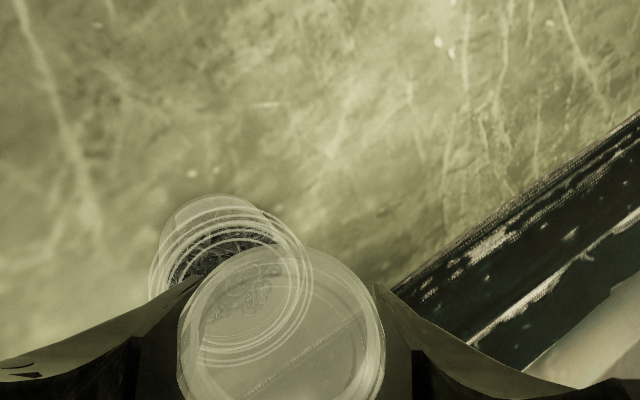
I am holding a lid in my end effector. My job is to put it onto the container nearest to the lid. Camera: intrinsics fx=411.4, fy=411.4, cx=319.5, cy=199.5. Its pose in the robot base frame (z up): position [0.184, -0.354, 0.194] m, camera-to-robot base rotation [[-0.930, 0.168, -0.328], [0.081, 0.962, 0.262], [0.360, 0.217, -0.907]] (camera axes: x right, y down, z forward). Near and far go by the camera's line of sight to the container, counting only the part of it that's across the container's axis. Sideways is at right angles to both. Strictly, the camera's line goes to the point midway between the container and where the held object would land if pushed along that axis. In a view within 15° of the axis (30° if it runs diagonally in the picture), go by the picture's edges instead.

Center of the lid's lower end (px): (283, 337)
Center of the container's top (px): (236, 293)
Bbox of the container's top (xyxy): [165, 229, 300, 354]
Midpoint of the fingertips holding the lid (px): (288, 275)
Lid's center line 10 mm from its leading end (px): (280, 355)
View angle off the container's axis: 27 degrees
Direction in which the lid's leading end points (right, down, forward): [-0.01, -0.16, 0.99]
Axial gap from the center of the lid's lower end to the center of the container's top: 30.8 mm
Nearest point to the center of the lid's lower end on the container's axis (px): (255, 338)
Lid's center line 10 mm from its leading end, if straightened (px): (293, 356)
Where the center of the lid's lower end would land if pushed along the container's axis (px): (260, 294)

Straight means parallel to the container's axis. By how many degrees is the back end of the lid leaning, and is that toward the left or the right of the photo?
18°, toward the left.

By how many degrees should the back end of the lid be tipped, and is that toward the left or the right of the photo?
18°, toward the right.

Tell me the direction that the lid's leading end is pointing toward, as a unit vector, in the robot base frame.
[-0.34, 0.11, -0.93]

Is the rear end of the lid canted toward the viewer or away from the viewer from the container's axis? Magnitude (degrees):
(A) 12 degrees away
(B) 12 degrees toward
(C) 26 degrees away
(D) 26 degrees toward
B

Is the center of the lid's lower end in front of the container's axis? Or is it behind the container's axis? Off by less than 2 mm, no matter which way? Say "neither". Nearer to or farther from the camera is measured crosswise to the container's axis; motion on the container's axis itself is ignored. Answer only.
Behind

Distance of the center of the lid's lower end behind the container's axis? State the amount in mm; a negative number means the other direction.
4.5

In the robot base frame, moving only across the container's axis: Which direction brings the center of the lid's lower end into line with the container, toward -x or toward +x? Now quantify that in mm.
+x, 8.2 mm

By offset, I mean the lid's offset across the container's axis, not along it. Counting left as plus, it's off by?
-7.3 mm

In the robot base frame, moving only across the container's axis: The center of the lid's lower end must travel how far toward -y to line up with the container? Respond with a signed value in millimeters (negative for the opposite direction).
2.4

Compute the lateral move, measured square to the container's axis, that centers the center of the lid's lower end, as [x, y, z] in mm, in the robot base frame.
[8.2, -2.4, 0.0]
